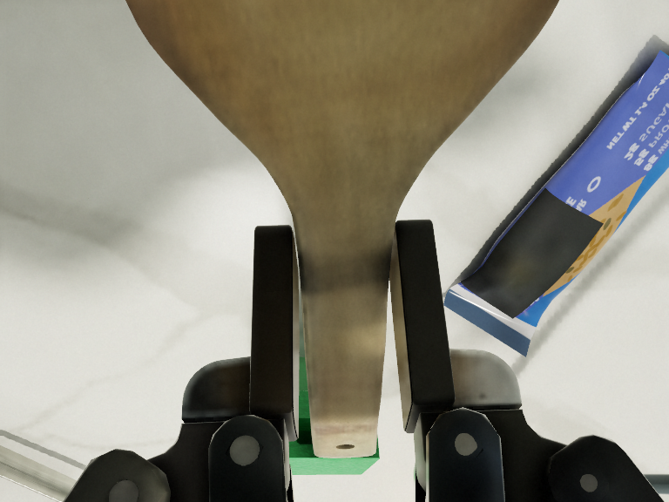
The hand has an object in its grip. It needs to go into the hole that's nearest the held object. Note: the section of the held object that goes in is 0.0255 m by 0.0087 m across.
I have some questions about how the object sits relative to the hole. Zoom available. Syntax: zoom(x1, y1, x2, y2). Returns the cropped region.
zoom(230, 242, 490, 502)
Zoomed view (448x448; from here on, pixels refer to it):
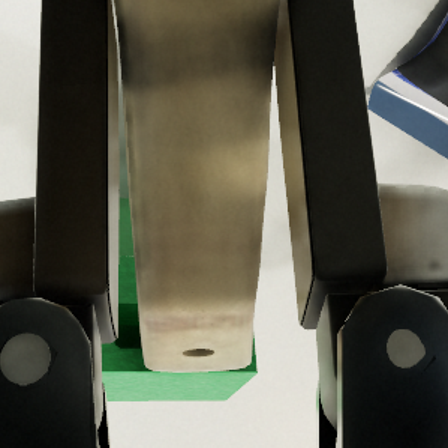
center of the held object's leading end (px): (199, 355)
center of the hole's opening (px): (168, 326)
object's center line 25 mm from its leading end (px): (199, 326)
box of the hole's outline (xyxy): [111, 303, 225, 349]
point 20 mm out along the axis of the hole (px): (189, 300)
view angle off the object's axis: 14°
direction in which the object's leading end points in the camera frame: [0.02, 0.51, 0.86]
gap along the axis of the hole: 1.1 mm
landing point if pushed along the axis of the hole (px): (197, 356)
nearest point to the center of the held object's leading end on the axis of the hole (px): (169, 324)
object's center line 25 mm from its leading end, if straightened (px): (228, 324)

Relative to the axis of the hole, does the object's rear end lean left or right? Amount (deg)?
15° left

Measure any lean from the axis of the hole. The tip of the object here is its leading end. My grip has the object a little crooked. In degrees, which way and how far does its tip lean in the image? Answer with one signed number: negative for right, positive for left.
-15°

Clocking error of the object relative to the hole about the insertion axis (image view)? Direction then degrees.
CW 2 deg

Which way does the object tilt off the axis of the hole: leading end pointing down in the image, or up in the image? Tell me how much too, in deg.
1° up

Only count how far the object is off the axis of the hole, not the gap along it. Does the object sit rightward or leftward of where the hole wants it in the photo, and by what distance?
Rightward, 7.3 mm

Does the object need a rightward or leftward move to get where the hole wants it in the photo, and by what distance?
Leftward, 7.3 mm

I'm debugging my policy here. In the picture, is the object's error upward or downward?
Downward
